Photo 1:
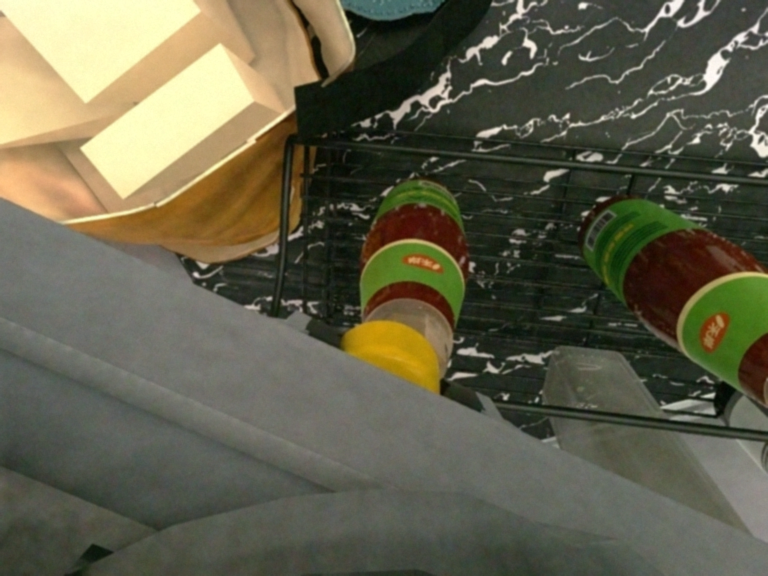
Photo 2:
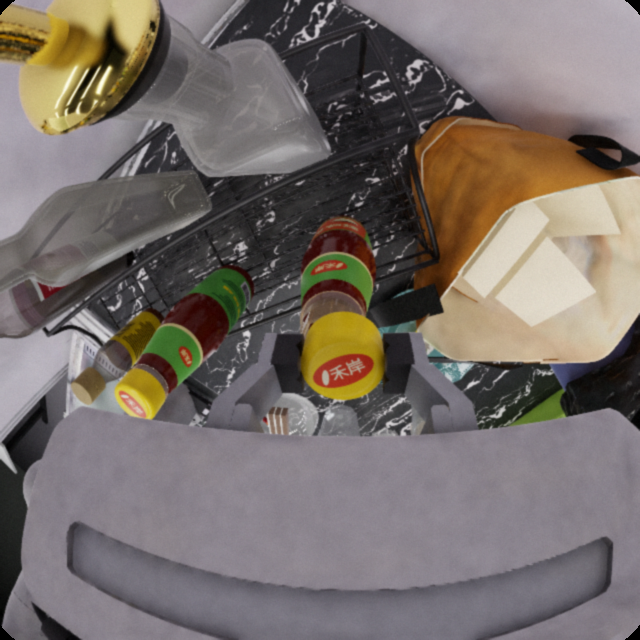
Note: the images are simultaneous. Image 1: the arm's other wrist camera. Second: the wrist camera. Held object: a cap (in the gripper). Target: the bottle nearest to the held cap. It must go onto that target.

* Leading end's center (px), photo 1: (384, 368)
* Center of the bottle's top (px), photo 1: (403, 371)
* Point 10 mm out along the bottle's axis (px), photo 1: (401, 391)
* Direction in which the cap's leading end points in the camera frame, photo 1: [0.10, -0.37, 0.93]
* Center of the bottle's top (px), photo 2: (329, 342)
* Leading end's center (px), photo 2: (343, 345)
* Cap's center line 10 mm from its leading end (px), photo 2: (343, 360)
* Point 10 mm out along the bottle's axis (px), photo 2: (328, 355)
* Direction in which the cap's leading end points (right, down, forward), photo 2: [0.08, -0.47, 0.88]
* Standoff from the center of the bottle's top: 2.7 mm
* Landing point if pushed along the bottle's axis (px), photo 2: (343, 342)
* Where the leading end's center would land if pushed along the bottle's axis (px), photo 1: (385, 363)
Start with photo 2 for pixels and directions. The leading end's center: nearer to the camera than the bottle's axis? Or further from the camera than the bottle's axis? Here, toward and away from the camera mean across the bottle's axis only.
Nearer
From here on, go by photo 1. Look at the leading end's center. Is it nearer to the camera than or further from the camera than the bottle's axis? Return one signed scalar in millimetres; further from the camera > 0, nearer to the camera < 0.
-1.8
